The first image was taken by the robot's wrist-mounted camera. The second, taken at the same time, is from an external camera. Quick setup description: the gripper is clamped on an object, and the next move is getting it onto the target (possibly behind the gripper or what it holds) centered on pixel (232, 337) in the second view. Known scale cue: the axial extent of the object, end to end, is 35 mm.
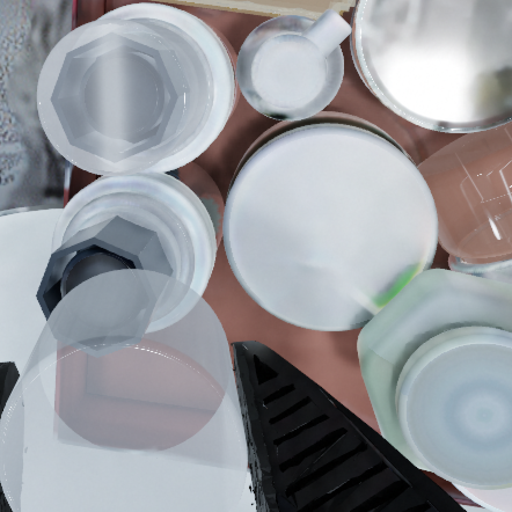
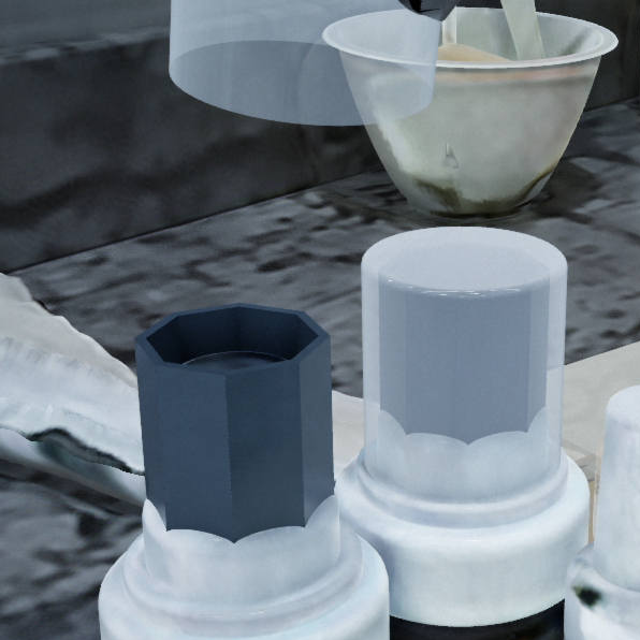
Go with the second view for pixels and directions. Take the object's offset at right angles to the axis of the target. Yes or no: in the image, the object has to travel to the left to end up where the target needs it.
Yes

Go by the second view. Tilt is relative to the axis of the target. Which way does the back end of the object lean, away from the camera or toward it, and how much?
Toward the camera, 5 degrees.

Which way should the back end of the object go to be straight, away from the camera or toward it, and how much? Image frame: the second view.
Away from the camera, 5 degrees.

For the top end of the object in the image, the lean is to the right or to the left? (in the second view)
right

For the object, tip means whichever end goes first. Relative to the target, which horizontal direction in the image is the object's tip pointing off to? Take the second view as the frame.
Left

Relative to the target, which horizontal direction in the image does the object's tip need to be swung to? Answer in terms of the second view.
Right

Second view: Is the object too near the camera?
Yes

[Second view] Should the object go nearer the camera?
No

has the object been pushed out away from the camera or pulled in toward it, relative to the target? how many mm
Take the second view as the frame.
pulled in toward the camera, 11 mm
